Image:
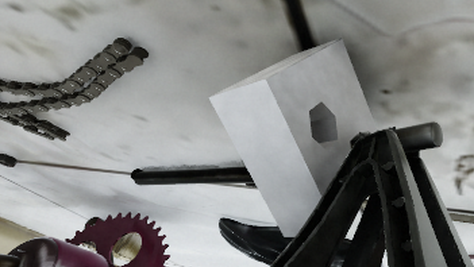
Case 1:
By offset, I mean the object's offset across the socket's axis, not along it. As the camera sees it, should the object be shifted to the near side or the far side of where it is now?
the near side

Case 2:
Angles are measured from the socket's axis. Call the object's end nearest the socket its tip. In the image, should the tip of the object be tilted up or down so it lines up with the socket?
up

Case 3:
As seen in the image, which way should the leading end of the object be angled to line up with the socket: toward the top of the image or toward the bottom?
top

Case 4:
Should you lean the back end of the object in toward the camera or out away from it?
away

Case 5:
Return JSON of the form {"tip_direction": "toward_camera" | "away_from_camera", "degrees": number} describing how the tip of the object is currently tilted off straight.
{"tip_direction": "away_from_camera", "degrees": 4}

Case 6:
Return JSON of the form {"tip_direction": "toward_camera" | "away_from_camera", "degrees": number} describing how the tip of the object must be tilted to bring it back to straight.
{"tip_direction": "toward_camera", "degrees": 4}

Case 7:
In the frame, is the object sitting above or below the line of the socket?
Below

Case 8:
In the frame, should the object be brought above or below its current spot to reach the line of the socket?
Above
